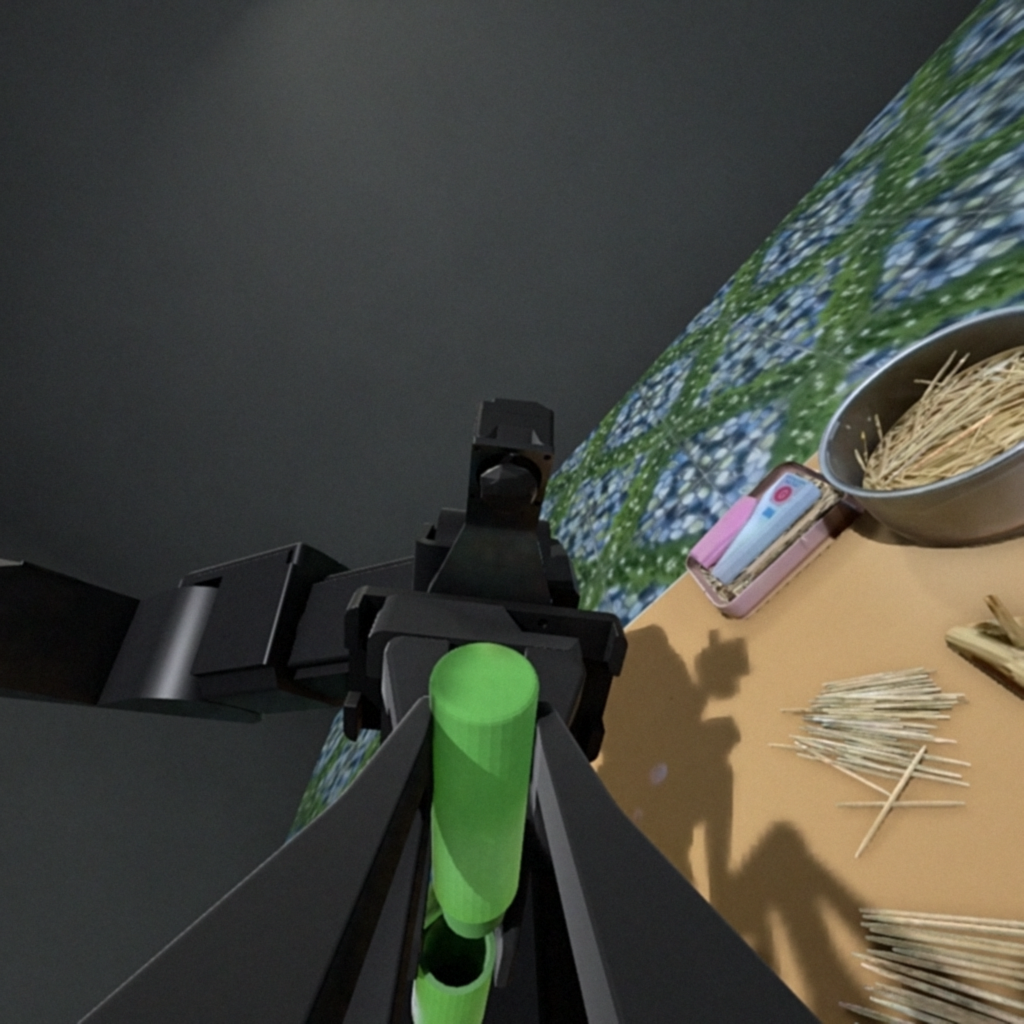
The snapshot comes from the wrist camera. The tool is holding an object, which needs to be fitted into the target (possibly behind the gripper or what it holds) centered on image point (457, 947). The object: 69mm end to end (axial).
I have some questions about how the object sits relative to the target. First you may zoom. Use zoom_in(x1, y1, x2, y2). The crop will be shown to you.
zoom_in(300, 664, 660, 1024)
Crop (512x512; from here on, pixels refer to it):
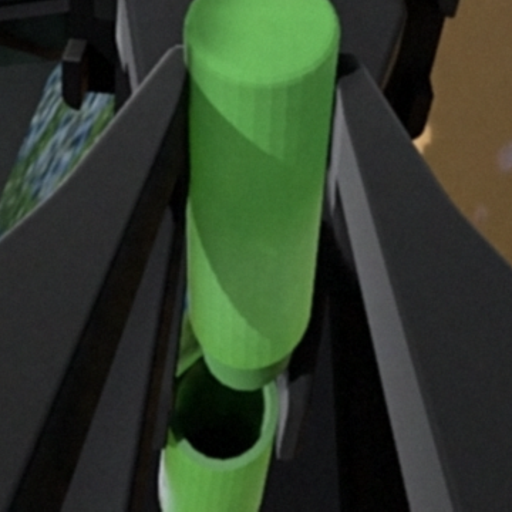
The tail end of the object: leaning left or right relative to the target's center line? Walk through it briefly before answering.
Leading end at (248, 338)
50 mm back along its center line: (257, 123)
If it were straight, that would be at (287, 106)
The difference has a component of 26.5 px left
At about 7.45 px/mm, that's 26.5 / 7.45 = 3.6 mm
Its tail end leans asin(3.6 / 50) = 4° that way, so its leading end points right
=> left
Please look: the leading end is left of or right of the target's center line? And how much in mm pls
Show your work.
Leading end at (248, 338), target at (223, 402)
Gap along the axis ≈ 17.5 mm
Pushed straight in, it lands at (237, 402)
Its miss has a component of 13.5 px right
Scale that way ≈ 5.88 px/mm
Offset = 13.5 / 5.88 = 2.3 mm
=> right, 2.3 mm
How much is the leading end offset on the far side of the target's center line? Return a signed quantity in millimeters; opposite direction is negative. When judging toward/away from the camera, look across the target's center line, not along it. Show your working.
Leading end at (248, 338), target at (223, 402)
Gap along the axis ≈ 17.5 mm
Pushed straight in, it lands at (237, 402)
Its miss has a component of 2.8 px farther from the camera
Scale that way ≈ 6.68 px/mm
Offset = 2.8 / 6.68 = 0.4 mm
=> 0.4
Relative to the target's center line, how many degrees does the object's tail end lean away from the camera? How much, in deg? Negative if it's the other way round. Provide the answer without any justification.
-4
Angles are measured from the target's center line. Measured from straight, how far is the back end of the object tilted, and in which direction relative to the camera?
4°, toward the camera
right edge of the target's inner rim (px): (270, 412)
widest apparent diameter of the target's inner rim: 108 px
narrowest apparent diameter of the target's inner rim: 93 px
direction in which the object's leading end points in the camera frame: [-0.06, 0.89, 0.45]
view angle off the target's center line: 28°
